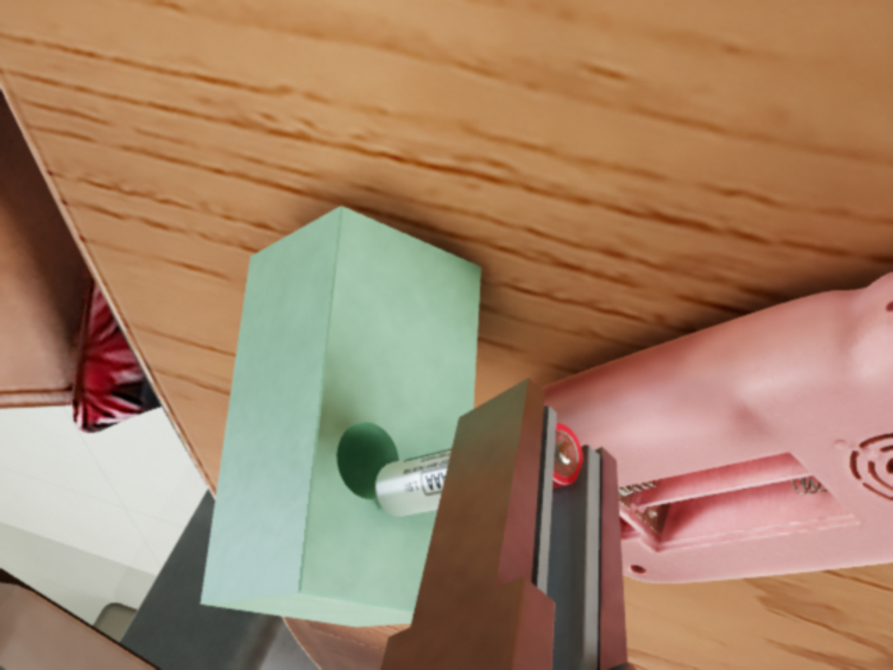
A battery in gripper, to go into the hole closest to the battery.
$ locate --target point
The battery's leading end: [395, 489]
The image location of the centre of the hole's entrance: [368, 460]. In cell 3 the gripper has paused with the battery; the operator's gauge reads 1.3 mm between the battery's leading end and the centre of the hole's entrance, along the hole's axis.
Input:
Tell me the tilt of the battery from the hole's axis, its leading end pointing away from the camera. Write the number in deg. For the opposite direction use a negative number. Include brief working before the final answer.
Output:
If it were straight, the battery would be seen about 39° from end-on
It's seen about 40° from end-on
Its tail end leans 40 - 39 = 1° away from the camera, so its leading end points towards the camera
=> -1
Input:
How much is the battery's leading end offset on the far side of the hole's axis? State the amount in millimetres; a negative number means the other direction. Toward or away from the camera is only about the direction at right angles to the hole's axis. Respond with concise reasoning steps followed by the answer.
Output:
Leading end at [395, 489], hole at [368, 460]
Gap along the axis ≈ 1.3 mm
Pushed straight in, it lands at [391, 490]
Its miss has a component of 15.4 px away from the camera
Scale that way ≈ 4.11 px/mm
Offset = 15.4 / 4.11 = 3.7 mm
=> 3.7
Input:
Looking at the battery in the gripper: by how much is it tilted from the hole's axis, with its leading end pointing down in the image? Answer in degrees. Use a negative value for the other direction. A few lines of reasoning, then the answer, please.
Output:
Leading end at [395, 489]
30 mm back along its center line: [505, 465]
If it were straight, that would be at [504, 466]
The difference has a component of 0.1 px up in the image
At about 5.91 px/mm, that's 0.1 / 5.91 = 0.0 mm
Its tail end leans asin(0.0 / 30) = 0° that way
=> 0
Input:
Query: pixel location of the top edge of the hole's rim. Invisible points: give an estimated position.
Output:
[360, 422]
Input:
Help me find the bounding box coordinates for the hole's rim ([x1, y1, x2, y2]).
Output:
[336, 422, 399, 499]
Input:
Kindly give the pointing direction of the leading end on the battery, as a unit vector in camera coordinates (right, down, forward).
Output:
[-0.66, 0.24, 0.71]
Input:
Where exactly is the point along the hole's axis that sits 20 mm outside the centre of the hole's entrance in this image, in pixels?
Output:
[436, 443]
